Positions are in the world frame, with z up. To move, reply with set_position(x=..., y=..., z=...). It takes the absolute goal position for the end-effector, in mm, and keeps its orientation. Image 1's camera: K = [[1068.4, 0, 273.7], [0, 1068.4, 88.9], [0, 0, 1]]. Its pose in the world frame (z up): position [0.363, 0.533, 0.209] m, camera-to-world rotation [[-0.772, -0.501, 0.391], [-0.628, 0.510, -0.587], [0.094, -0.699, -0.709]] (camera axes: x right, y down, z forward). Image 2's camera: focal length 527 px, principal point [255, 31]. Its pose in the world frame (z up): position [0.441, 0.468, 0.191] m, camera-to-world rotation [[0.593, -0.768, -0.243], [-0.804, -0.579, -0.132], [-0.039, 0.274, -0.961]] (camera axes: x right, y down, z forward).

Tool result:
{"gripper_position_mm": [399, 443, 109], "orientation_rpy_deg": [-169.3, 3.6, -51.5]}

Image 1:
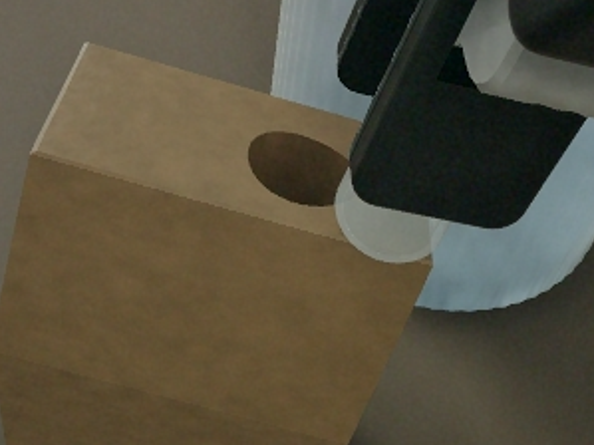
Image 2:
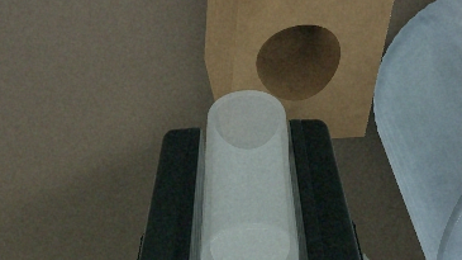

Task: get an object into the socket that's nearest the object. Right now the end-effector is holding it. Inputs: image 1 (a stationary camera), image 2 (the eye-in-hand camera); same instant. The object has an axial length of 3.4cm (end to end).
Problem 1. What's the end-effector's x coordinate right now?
399
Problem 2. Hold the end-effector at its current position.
set_position(x=399, y=443, z=109)
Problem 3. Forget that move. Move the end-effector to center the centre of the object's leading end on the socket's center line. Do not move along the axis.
set_position(x=414, y=441, z=108)
